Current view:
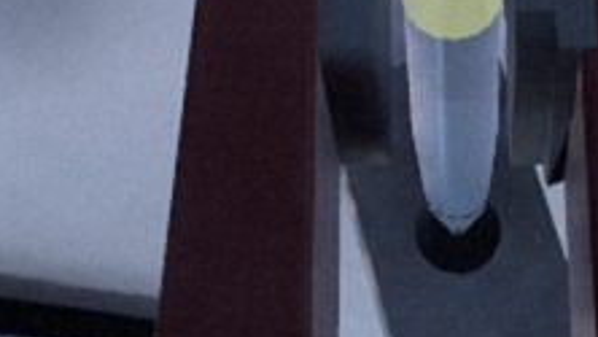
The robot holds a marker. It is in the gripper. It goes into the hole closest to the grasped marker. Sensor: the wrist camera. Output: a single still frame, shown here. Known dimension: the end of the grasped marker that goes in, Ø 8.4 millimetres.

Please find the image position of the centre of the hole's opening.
(457, 231)
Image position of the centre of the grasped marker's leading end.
(457, 225)
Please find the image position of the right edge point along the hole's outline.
(501, 228)
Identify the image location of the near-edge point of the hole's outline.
(460, 274)
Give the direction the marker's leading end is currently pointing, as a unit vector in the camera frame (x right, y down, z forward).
[0.05, 0.56, 0.82]
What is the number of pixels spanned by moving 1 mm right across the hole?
8.9
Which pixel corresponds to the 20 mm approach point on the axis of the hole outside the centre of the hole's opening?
(453, 173)
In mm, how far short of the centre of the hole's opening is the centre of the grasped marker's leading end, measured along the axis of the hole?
2.5 mm
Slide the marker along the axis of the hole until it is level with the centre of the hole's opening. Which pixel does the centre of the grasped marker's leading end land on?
(458, 231)
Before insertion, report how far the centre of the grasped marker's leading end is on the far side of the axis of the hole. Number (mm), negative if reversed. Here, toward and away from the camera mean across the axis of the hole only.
-0.1
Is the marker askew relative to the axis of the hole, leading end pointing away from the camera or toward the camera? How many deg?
toward, 6°
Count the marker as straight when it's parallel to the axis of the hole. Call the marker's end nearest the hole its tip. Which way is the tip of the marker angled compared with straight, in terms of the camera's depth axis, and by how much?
Toward the camera, 6°
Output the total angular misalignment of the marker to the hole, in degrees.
6°
